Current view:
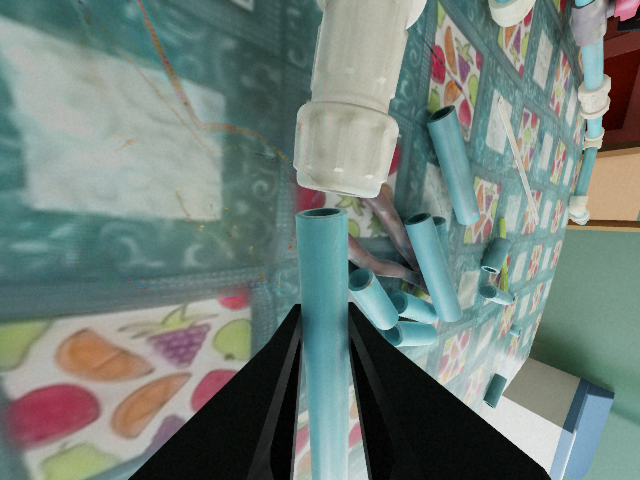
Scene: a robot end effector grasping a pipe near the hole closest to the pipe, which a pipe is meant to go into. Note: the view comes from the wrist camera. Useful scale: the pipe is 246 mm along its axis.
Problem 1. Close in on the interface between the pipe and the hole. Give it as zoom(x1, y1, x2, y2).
zoom(190, 130, 440, 380)
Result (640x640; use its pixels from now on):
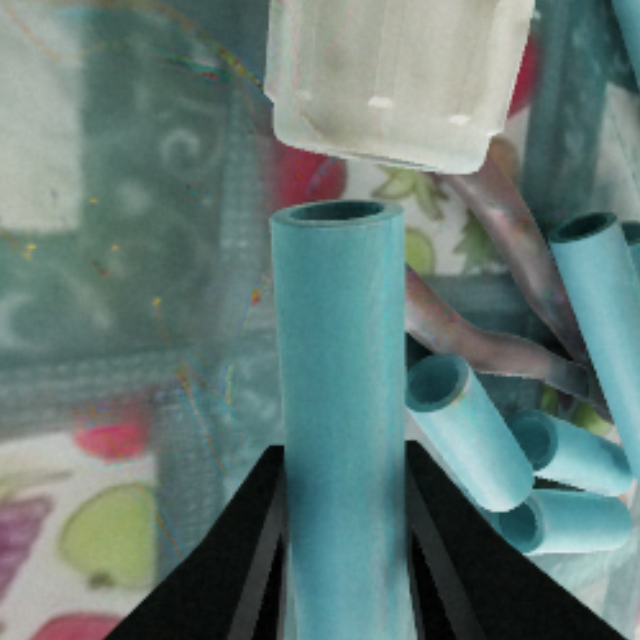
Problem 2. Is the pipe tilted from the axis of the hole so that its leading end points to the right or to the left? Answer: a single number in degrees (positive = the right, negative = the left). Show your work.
Leading end at (337, 206)
50 mm back along its center line: (345, 484)
If it were straight, that would be at (289, 499)
The difference has a component of 53.3 px to the right
At about 5.73 px/mm, that's 53.3 / 5.73 = 9.3 mm
Its tail end leans asin(9.3 / 50) = 11° that way, so its leading end points to the left
Answer: -11
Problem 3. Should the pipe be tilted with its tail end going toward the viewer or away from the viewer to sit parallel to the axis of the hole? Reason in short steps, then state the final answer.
If it were straight, the pipe would be seen about 92° from end-on
It's seen about 99° from end-on
Its tail end leans 99 - 92 = 7° away from the viewer, so its leading end points toward the viewer
Answer: toward
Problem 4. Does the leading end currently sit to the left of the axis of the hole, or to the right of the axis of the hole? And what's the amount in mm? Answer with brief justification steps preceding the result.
Leading end at (337, 206), hole at (376, 158)
Gap along the axis ≈ 8.6 mm
Pushed straight in, it lands at (346, 150)
Its miss has a component of 30.8 px to the left
Scale that way ≈ 6.23 px/mm
Offset = 30.8 / 6.23 = 4.9 mm
Answer: left, 4.9 mm
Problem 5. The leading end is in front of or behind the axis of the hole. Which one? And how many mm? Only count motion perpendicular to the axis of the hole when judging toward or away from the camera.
Unclear from this view: somewhere between 32.0 mm in front and 3.0 mm in front. I'd look again from closer, or from another side.
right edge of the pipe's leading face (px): (405, 205)
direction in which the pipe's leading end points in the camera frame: [-0.03, -0.96, -0.28]
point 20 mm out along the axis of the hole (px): (356, 274)
